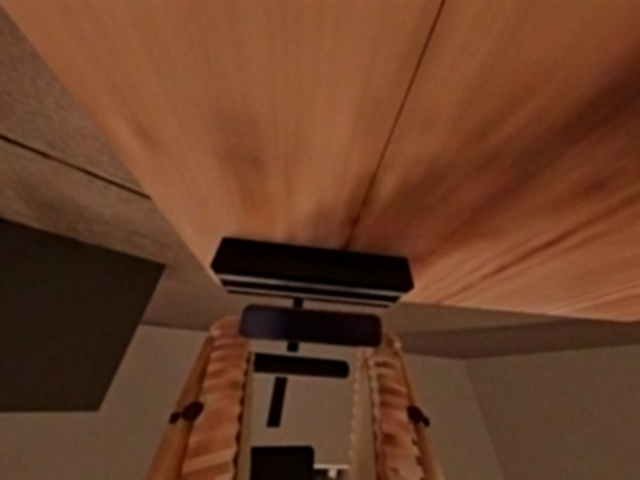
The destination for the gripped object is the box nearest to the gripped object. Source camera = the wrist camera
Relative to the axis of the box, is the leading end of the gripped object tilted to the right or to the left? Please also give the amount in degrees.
1° right
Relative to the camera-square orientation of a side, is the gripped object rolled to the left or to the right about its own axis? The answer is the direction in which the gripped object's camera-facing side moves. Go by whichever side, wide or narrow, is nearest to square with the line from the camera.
right
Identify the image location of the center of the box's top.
(312, 291)
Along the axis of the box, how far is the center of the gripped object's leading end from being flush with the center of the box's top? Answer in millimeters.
25.5 mm
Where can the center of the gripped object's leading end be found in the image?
(311, 309)
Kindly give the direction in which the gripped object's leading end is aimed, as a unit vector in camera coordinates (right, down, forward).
[0.07, -0.93, 0.37]
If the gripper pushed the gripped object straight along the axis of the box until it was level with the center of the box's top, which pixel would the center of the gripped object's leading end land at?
(313, 276)
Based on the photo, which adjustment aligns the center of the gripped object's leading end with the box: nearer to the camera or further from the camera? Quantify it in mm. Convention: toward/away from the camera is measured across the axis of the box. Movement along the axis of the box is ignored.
Hard to tell from this view: somewhere between 27.0 mm further and 37.0 mm further. A closer look or another angle would help.
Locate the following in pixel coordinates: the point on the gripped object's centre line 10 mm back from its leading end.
(310, 325)
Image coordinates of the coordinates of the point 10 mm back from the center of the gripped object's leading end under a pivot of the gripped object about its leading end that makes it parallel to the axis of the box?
(310, 325)
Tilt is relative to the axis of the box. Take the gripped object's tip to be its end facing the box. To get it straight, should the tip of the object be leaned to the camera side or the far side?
Lean it 15° to the far side.
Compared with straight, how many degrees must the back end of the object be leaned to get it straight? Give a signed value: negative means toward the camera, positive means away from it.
-15°
